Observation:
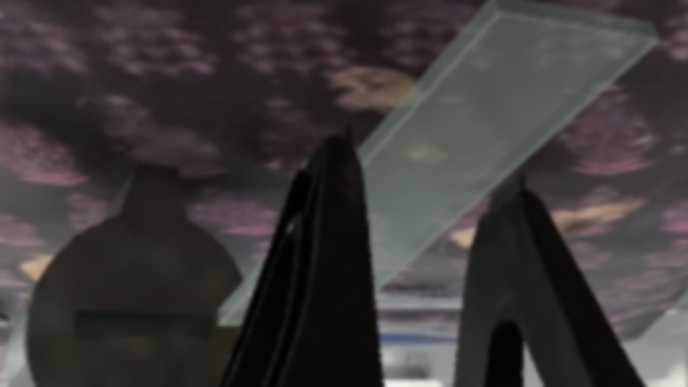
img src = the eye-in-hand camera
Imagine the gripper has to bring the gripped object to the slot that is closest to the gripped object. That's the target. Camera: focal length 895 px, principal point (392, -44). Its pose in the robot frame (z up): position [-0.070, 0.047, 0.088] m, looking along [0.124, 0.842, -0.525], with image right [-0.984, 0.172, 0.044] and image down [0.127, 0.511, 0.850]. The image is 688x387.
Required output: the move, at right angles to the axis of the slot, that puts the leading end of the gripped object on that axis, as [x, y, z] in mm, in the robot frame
[19.3, -13.7, -0.9]

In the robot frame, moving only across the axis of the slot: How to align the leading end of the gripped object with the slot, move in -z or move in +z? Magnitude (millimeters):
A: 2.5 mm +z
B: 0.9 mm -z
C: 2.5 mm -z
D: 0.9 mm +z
B

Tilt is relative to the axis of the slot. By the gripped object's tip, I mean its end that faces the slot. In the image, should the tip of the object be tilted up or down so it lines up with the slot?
up

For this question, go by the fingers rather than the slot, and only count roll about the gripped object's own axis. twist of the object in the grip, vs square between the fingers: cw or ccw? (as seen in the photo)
ccw

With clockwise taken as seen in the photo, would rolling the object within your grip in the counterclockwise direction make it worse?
Yes

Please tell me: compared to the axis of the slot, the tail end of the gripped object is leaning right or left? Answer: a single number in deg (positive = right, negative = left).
2

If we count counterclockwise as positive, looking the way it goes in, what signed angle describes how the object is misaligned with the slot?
3°

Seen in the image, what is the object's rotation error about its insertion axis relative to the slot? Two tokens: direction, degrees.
anticlockwise 3

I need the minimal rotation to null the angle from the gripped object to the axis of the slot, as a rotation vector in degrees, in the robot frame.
[-9, 6, 2]
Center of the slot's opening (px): (144, 324)
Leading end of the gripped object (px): (281, 317)
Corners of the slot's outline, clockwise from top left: (75, 310), (211, 314), (210, 338), (72, 335)
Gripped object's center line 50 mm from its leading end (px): (392, 206)
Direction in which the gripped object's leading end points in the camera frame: [-0.45, 0.63, 0.63]
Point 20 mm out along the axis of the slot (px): (167, 305)
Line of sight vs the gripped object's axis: 30°

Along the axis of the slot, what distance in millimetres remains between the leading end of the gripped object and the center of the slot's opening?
Can't tell exactly when looking along the axis: roughly 1 to 23 mm. A look from the side would settle it.
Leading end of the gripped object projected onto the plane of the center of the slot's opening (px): (253, 332)
